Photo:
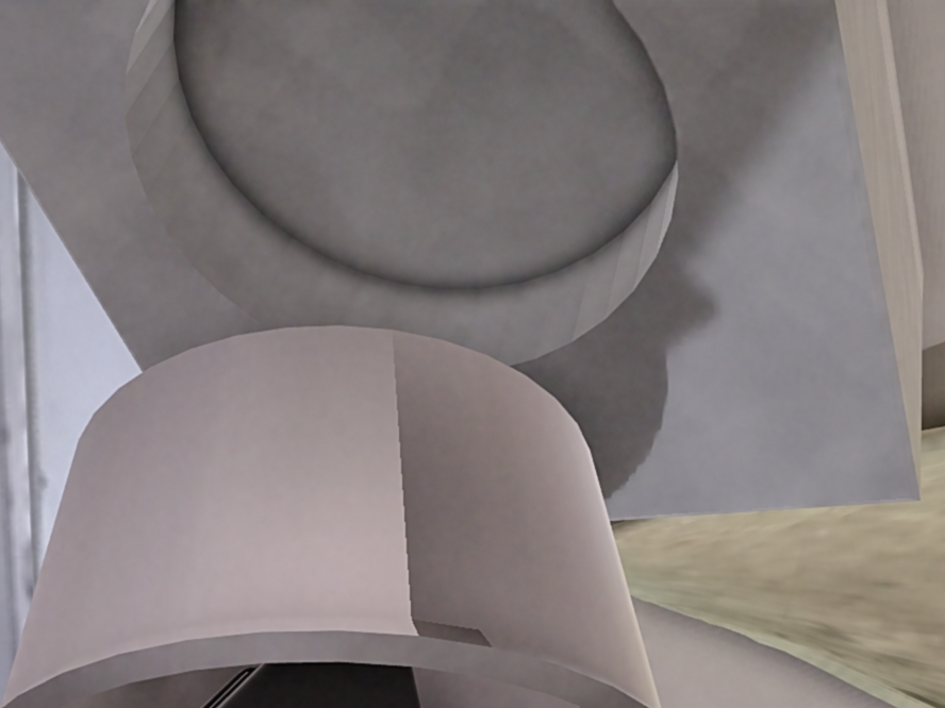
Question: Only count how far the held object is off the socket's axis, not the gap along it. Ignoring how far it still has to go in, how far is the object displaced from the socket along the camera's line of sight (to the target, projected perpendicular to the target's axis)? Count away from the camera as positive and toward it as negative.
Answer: +21.0 mm
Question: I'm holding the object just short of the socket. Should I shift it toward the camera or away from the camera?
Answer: I should shift it toward the camera.
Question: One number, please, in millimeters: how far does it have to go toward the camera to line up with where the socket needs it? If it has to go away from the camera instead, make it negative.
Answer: +21.0 mm
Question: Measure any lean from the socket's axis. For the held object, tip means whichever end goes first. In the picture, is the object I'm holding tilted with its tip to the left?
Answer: Yes
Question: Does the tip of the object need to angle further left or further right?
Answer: Further right
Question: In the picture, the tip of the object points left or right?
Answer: left
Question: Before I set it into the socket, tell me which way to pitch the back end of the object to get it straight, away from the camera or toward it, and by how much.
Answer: Toward the camera by 3°
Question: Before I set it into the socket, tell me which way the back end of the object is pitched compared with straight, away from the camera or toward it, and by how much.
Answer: Away from the camera by 3°
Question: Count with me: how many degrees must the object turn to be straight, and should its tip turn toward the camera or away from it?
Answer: 3 degrees, away from the camera.
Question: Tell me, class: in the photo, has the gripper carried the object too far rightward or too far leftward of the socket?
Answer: It has carried it too far rightward.
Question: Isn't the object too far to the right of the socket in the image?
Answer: Yes
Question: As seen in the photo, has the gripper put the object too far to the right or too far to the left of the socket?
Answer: It has put it too far to the right.
